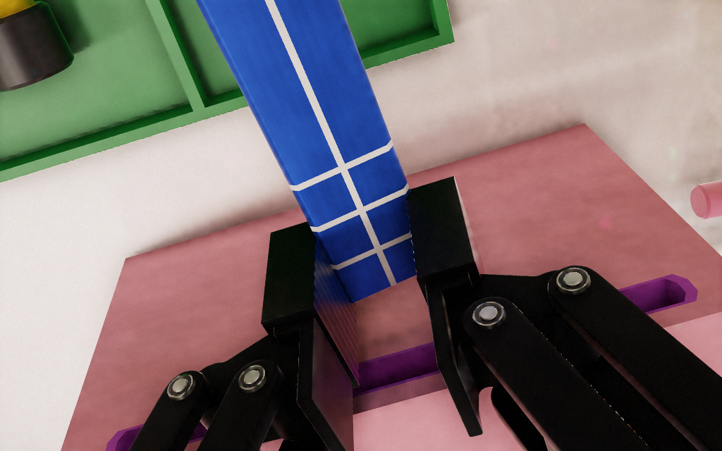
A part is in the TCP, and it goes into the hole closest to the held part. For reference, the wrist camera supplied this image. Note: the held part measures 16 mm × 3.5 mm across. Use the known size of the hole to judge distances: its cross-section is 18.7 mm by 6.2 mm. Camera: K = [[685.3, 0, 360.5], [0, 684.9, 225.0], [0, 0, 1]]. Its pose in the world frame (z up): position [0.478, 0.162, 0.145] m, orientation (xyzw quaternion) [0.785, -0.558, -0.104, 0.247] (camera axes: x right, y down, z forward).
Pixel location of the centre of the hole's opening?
(393, 369)

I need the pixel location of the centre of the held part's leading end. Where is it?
(392, 282)

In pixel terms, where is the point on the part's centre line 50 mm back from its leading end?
(269, 0)

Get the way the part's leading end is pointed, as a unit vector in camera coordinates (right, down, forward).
[0.33, 0.74, 0.59]

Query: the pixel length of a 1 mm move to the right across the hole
6.2

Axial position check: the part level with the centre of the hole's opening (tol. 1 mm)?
No

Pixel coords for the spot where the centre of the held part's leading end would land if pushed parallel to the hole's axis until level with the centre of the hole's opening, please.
(406, 327)

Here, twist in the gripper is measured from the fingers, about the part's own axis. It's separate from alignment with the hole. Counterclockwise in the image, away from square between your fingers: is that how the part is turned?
Yes

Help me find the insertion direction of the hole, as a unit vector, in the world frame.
[-0.81, -0.59, 0.00]

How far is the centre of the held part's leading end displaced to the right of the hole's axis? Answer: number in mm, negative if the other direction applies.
4

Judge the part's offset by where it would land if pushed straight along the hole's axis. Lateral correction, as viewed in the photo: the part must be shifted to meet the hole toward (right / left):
Left

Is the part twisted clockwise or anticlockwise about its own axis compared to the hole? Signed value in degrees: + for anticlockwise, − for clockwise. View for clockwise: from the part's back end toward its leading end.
6

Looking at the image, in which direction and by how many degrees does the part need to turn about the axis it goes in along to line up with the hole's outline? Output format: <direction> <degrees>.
clockwise 6

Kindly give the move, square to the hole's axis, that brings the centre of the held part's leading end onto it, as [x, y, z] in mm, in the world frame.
[-2.2, 3.1, 9.1]

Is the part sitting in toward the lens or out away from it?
out

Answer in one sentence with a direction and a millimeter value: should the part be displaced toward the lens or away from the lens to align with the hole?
It should be displaced 9 mm toward the lens.

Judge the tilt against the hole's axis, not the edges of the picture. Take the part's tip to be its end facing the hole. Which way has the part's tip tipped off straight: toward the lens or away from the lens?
Away from the lens, by 5°.

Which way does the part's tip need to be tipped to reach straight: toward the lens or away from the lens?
Toward the lens, by 5°.

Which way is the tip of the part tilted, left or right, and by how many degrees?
Right, 5 degrees

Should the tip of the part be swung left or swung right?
It should be swung left.
